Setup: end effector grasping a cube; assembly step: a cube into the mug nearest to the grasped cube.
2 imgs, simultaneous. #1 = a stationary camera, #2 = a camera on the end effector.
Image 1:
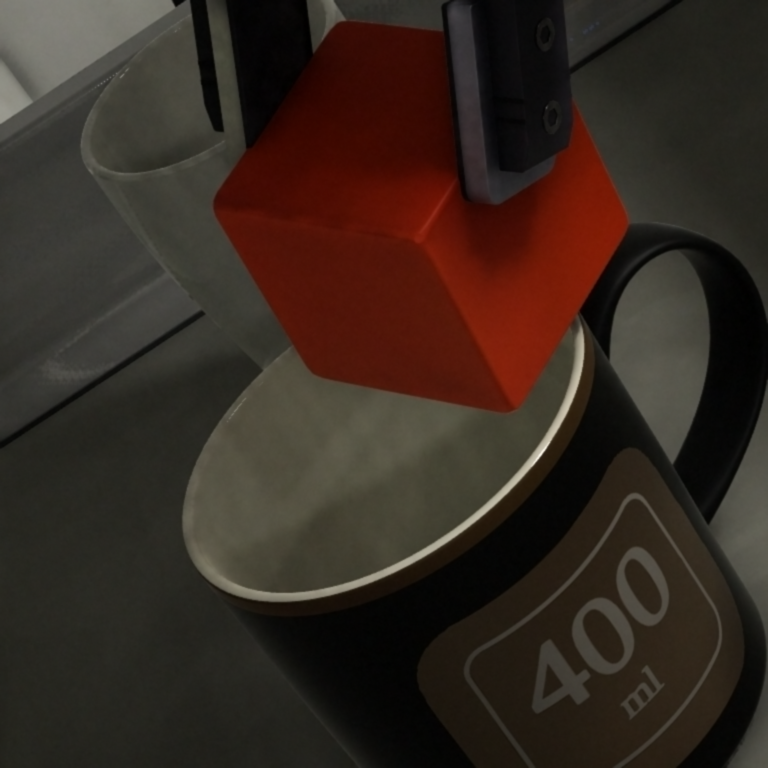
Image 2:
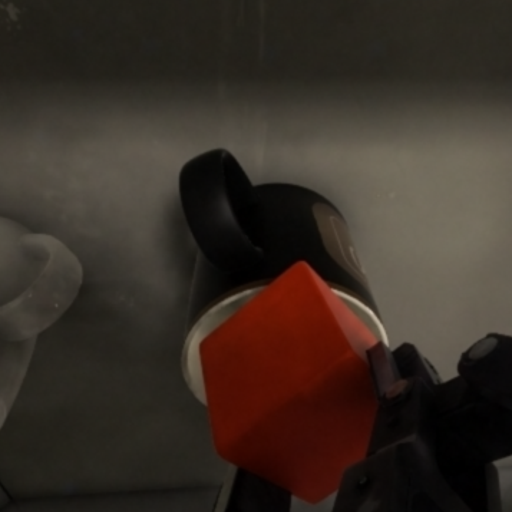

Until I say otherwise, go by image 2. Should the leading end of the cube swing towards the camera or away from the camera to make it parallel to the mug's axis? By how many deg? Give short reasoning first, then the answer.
If it were straight, the cube would be seen about 44° from end-on
It's seen about 42° from end-on
Its rear end leans 44 - 42 = 2° towards the camera, so its leading end points away from the camera
So: 2° towards
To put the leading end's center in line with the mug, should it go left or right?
Left
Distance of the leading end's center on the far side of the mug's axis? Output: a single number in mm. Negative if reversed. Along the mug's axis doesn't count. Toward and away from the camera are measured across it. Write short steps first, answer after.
Image 2: leading end at [289, 337], mug at [286, 365]
Image 1: leading end at [471, 301], mug at [377, 427]
Let g be the gap along the axis, d the offset away from image 2's camera, and s the offset to the right in image 2
s ≈ 2.4 mm
In image 2 it looks -10.4 mm out along the axis: 0.73 g + 0.68 d - 0.01 s = -10.4
In image 1 it looks 28.8 mm across the axis (right is positive): -1.0 d + 0.02 s = 28.8
Solving: g = 12.6 mm, d = -28.8 mm
So: -28.8
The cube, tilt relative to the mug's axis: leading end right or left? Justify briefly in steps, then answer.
Leading end at [289, 337]
30 mm back along its center line: [312, 393]
If it were straight, that would be at [296, 399]
The difference has a component of 16.8 px right
At about 3.03 px/mm, that's 16.8 / 3.03 = 5.5 mm
Its rear end leans asin(5.5 / 30) = 11° that way, so its leading end points left
So: Left
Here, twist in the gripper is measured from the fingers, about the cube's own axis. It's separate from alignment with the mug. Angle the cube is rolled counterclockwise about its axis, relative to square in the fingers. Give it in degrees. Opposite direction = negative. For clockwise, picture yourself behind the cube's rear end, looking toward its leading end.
-1
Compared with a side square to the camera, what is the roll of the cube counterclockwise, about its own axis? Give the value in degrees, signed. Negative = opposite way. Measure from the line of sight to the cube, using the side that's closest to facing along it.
21
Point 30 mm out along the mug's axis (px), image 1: [302, 318]
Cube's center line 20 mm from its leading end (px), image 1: [434, 232]
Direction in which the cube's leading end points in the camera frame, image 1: [0.37, 0.63, 0.68]
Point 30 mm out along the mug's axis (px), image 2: [292, 421]
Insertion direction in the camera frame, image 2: [-0.09, -0.65, 0.75]
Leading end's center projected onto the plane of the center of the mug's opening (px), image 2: [287, 315]
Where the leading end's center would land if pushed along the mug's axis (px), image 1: [501, 347]
